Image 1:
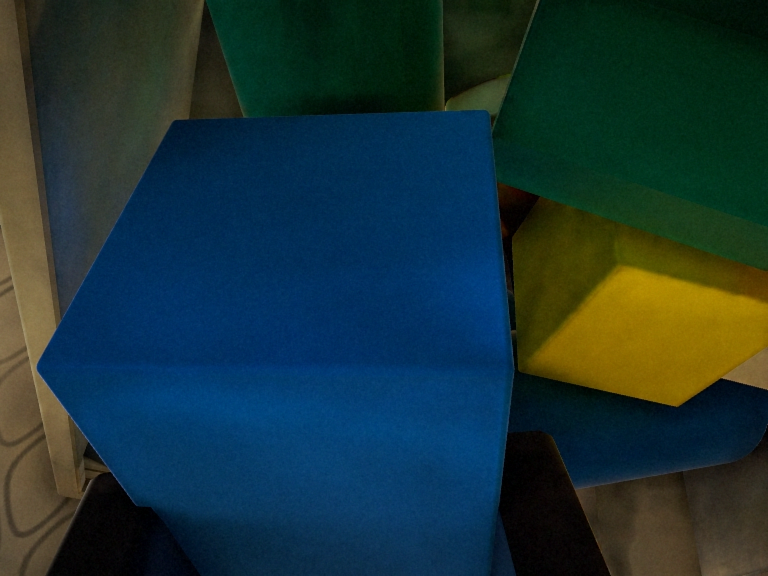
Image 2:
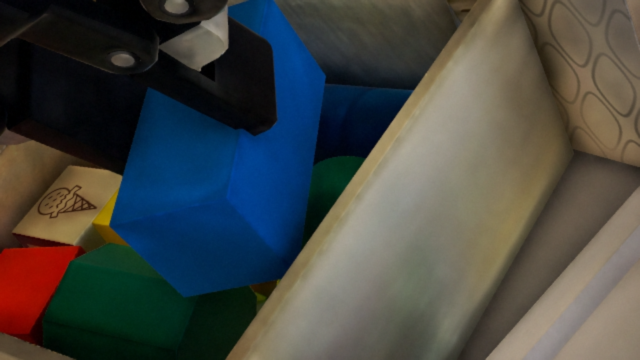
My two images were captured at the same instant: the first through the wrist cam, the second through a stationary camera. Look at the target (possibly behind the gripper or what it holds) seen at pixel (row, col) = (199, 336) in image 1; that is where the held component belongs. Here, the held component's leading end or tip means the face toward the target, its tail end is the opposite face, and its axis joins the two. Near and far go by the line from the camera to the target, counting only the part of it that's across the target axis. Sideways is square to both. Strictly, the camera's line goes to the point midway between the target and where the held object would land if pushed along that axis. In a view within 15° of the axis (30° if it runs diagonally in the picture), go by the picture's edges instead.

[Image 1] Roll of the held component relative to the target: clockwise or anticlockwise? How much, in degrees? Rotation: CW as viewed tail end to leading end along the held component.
clockwise, 1°
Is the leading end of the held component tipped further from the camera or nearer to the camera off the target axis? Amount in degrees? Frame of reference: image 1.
further, 8°
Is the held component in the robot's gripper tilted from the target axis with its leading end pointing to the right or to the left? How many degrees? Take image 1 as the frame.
0°
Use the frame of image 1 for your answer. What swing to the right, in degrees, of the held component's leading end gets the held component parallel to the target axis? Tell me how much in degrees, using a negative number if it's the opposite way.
0
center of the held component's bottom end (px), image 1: (359, 327)
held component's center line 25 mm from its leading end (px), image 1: (335, 526)
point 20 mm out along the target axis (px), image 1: (315, 316)
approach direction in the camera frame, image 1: [0.08, -0.80, 0.60]
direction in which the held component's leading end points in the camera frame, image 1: [0.06, -0.71, 0.70]
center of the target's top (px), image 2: (314, 240)
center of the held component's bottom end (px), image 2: (258, 181)
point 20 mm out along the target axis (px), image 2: (278, 183)
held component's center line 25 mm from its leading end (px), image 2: (202, 114)
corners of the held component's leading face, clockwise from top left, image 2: (226, 103), (326, 75), (298, 276), (183, 298)
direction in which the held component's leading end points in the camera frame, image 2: [0.45, 0.59, 0.67]
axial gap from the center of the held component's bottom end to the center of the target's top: 20.6 mm
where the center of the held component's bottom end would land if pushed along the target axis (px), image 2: (296, 239)
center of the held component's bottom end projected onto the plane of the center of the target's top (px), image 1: (375, 206)
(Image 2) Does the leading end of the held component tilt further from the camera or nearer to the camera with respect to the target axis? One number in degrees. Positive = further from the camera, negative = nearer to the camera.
5
